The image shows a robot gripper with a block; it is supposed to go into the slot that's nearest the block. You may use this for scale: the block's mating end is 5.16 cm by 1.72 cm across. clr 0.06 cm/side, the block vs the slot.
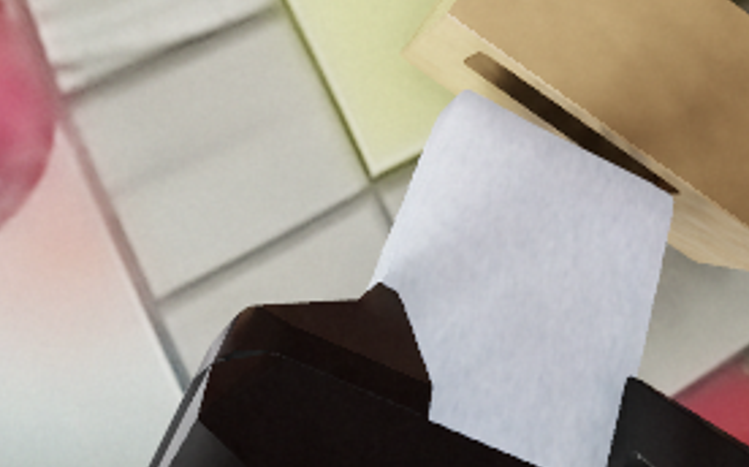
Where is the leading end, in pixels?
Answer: [557, 151]
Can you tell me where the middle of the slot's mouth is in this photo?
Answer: [569, 126]
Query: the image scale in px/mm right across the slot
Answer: 4.7
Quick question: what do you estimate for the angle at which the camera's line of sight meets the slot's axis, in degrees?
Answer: 76
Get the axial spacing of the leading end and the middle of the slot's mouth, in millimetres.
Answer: 6
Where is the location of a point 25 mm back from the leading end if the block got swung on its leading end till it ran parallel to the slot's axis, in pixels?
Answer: [496, 257]
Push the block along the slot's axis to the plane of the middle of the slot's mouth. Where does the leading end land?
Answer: [572, 127]
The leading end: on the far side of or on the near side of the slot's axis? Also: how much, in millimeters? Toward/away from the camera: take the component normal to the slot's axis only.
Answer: Hard to tell from this view: somewhere between 8 mm to the near side and 3 mm to the far side. A closer look or another angle would help.
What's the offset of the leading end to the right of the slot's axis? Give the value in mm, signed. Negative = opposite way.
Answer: 1
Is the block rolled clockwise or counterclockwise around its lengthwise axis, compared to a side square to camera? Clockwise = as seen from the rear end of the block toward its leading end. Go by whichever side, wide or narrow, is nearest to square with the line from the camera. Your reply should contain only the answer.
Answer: clockwise
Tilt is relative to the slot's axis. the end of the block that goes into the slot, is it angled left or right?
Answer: left
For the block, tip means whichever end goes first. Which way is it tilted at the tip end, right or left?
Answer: left
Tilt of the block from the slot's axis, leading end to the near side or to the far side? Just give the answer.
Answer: far side
